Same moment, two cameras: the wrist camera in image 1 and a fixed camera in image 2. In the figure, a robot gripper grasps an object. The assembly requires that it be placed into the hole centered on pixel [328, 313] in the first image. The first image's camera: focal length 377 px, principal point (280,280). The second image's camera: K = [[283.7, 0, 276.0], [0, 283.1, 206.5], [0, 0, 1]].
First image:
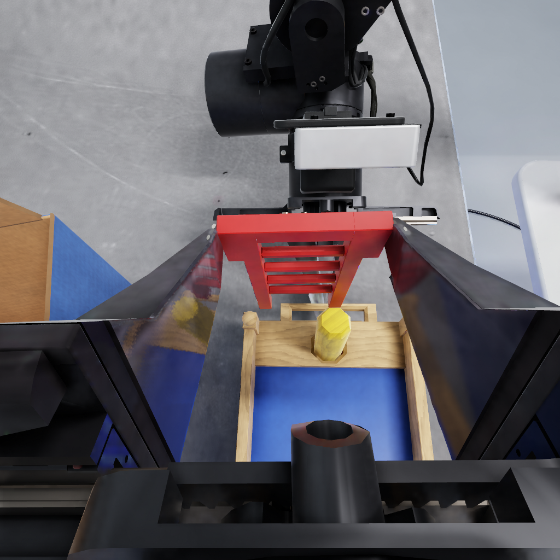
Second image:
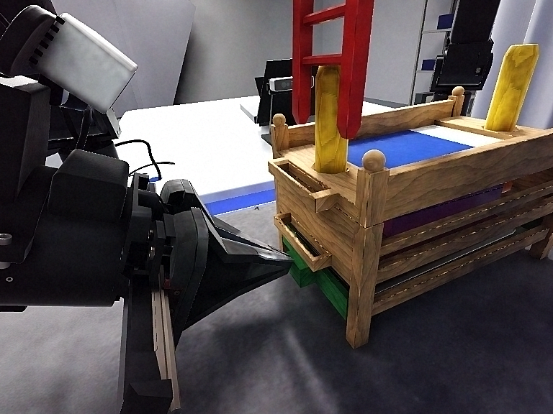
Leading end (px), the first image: (299,304)
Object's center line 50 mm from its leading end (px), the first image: (301,275)
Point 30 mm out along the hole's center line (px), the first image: (331,297)
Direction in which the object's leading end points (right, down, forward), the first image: [0.03, 0.33, 0.94]
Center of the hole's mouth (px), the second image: (298,173)
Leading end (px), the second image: (321,130)
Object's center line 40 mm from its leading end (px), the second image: (326,29)
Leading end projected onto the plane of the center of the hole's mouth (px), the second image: (320,183)
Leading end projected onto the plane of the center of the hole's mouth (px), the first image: (300,318)

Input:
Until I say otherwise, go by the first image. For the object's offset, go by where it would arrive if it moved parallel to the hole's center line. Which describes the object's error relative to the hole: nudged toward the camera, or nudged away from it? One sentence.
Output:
It's nudged toward the camera.

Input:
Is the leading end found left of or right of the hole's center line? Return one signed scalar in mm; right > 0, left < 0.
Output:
-17.7

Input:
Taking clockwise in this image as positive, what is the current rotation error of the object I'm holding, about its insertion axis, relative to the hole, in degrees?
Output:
-2°

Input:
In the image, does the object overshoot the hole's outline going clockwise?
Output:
No.

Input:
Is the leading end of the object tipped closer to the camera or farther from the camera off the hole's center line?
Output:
Farther

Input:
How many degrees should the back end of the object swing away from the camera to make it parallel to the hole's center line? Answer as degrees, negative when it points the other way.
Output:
+4

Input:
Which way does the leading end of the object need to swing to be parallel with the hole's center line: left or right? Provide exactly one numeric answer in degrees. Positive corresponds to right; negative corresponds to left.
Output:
+2

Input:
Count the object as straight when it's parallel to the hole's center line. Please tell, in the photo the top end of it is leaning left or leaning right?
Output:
right

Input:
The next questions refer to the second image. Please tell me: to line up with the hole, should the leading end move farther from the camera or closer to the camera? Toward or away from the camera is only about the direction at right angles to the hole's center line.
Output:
Farther

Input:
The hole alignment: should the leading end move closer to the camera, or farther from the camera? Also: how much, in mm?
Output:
Farther, 14.3 mm
